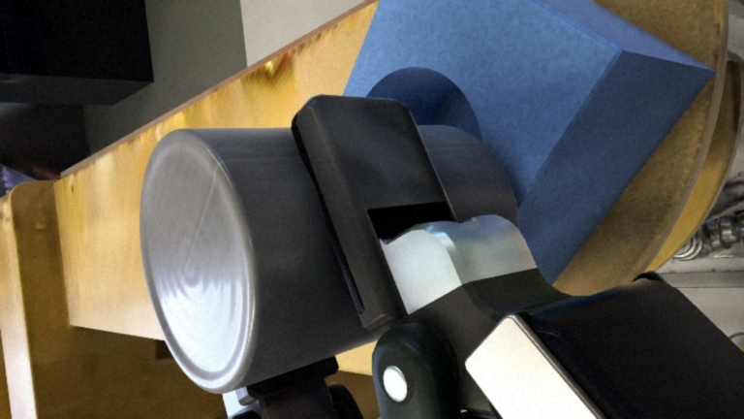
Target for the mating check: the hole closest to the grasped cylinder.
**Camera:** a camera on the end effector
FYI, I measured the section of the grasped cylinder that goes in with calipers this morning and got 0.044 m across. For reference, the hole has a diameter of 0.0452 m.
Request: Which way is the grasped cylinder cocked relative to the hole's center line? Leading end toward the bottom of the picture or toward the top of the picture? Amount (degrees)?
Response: up, 1°
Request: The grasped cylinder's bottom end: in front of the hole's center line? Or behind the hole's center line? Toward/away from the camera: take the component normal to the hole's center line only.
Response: in front
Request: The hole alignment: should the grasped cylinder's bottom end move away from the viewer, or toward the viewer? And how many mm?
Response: away, 10.0 mm
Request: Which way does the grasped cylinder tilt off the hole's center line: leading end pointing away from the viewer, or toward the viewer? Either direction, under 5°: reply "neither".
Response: neither
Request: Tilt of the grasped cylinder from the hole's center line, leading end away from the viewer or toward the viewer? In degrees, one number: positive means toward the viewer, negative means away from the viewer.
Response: 1
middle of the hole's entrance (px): [409, 158]
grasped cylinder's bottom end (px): [440, 217]
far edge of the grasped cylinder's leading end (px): [378, 220]
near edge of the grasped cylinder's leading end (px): [520, 214]
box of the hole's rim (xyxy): [350, 66, 483, 246]
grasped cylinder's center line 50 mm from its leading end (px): [253, 251]
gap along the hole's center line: 2.0 mm
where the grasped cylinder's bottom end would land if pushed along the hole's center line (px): [446, 217]
